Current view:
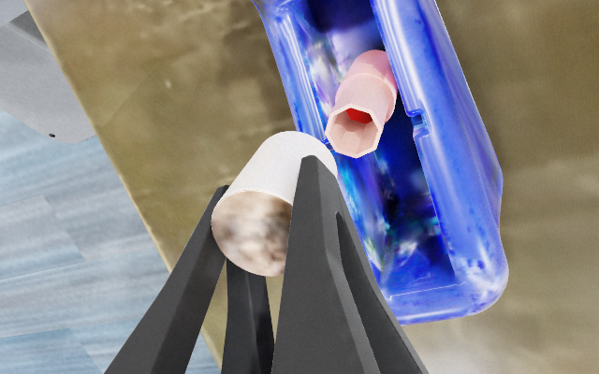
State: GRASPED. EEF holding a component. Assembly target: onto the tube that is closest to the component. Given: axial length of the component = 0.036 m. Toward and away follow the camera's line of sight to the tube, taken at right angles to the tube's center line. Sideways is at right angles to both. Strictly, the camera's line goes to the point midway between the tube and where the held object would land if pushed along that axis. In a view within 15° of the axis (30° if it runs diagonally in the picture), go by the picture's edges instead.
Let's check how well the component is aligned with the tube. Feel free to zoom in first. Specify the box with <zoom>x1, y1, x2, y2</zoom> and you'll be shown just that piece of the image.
<zoom>240, 60, 450, 270</zoom>
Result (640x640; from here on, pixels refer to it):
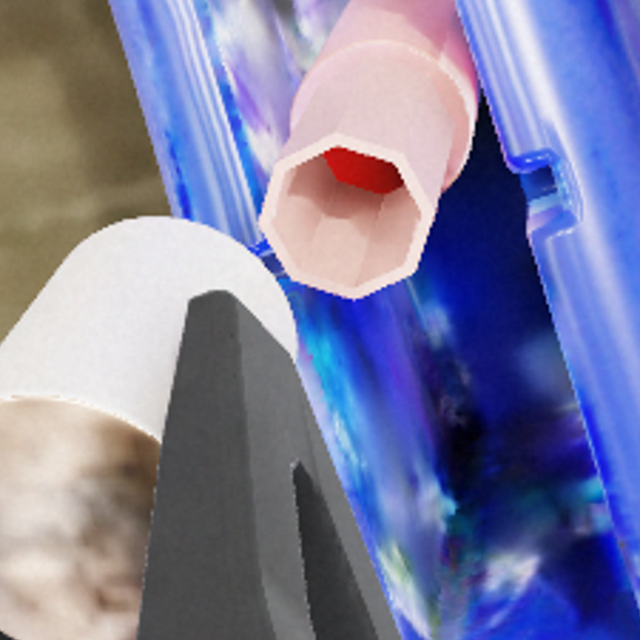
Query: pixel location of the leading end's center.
[171, 333]
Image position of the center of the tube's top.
[344, 218]
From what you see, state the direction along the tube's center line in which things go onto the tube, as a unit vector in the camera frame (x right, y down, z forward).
[0.24, -0.47, 0.85]
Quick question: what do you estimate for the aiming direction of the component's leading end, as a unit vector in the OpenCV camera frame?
[0.24, -0.48, 0.84]
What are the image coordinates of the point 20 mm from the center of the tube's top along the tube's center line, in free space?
[318, 288]
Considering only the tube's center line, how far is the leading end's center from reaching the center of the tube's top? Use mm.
31.1 mm
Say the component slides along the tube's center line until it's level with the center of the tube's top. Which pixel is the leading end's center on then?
[235, 221]
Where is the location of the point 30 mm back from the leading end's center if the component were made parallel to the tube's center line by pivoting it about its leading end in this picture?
[83, 490]
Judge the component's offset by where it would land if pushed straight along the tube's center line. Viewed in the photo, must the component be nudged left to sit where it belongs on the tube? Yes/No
No
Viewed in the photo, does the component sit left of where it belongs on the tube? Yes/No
Yes
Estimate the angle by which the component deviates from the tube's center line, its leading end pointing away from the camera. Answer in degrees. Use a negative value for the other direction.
-1.1
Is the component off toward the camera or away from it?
away
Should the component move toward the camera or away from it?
toward
